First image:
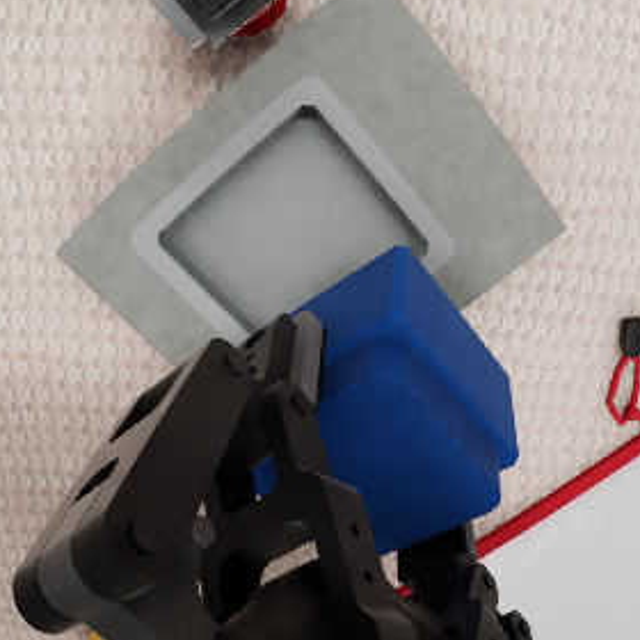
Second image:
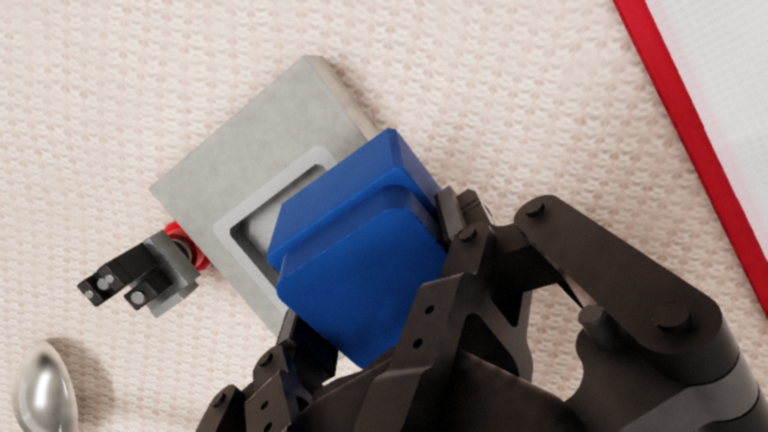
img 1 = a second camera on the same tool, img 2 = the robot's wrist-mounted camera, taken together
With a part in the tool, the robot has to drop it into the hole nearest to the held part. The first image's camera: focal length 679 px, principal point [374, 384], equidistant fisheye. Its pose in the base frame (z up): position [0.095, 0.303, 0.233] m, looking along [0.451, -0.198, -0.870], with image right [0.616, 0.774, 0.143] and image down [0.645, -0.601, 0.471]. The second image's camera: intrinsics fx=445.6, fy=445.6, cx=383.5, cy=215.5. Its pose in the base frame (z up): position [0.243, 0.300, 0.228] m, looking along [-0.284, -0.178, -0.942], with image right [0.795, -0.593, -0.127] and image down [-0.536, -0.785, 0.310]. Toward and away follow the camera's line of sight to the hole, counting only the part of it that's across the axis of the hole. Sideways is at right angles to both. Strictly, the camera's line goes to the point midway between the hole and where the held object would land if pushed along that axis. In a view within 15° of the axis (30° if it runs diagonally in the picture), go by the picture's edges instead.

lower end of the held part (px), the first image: [379, 360]
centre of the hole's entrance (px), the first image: [294, 241]
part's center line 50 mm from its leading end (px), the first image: [365, 477]
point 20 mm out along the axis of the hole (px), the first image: [297, 261]
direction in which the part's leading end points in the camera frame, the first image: [0.08, -0.62, 0.78]
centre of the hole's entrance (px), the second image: [312, 248]
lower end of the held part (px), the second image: [377, 217]
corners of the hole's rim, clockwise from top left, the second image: [226, 231], [319, 160], [399, 266], [305, 325]
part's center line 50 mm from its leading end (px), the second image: [383, 294]
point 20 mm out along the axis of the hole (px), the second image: [299, 265]
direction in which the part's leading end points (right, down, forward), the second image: [-0.05, -0.51, 0.86]
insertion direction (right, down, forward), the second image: [0.13, -0.31, 0.94]
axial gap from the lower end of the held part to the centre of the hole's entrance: 16.6 mm
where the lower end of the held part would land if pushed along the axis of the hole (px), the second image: [382, 206]
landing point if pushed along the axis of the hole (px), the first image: [371, 338]

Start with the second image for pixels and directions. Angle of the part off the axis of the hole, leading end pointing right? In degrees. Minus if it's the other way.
-15

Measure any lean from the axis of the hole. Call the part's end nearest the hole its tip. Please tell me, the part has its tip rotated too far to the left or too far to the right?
Too far to the left.

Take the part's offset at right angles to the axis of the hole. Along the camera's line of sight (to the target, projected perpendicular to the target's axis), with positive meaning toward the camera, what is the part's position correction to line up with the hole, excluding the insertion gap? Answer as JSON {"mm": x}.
{"mm": -37.8}

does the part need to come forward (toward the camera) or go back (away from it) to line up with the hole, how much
back, 37.8 mm

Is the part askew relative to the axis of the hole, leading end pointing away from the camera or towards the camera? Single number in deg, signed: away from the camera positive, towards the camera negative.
-6

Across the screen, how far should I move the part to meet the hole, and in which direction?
18.4 mm to the left

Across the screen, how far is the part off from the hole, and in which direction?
18.4 mm to the right

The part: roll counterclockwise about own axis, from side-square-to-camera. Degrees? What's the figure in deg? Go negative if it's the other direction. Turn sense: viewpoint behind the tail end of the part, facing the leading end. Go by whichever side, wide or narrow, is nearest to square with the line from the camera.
+33

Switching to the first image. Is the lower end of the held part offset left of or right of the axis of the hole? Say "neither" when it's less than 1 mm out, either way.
right

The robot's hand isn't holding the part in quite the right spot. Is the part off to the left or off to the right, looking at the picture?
It's off to the right.

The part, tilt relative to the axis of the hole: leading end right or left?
right

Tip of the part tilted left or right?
Right
